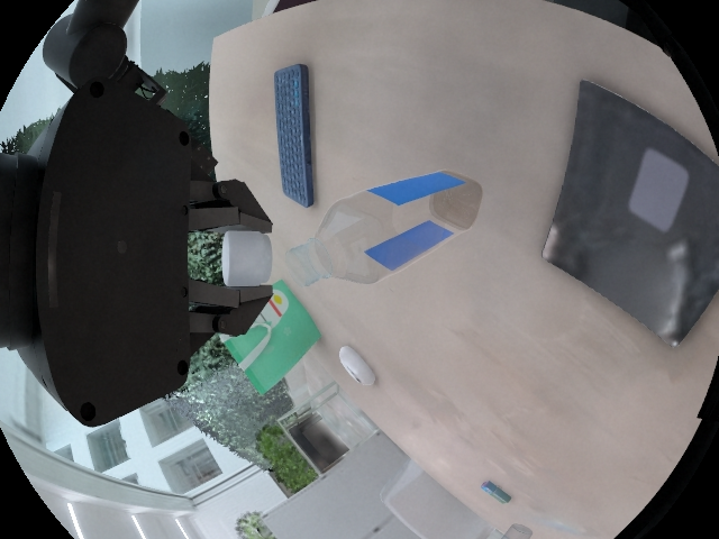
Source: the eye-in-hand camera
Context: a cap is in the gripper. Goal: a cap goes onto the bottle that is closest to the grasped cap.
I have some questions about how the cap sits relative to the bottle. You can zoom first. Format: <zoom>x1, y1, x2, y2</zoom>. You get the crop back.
<zoom>210, 160, 360, 310</zoom>
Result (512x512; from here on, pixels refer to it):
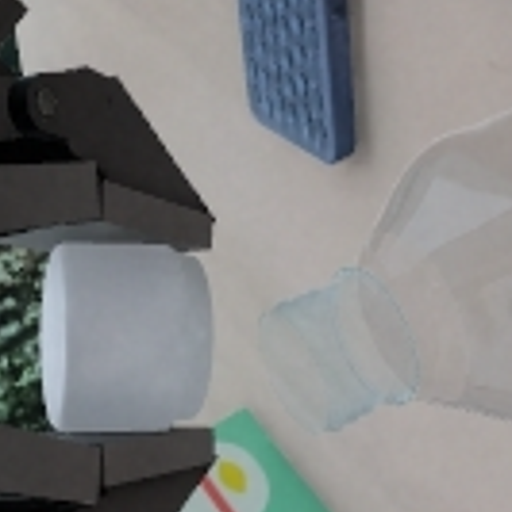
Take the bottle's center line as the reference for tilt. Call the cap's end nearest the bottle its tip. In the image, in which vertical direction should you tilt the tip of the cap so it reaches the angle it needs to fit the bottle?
Up
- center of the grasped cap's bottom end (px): (188, 337)
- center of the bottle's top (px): (301, 369)
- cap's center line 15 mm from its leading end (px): (105, 337)
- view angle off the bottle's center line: 68°
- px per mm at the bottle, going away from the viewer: 2.0
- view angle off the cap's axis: 73°
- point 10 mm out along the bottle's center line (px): (255, 390)
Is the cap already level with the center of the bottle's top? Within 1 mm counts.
no
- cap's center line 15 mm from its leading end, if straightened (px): (112, 370)
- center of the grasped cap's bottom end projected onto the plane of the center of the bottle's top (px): (277, 299)
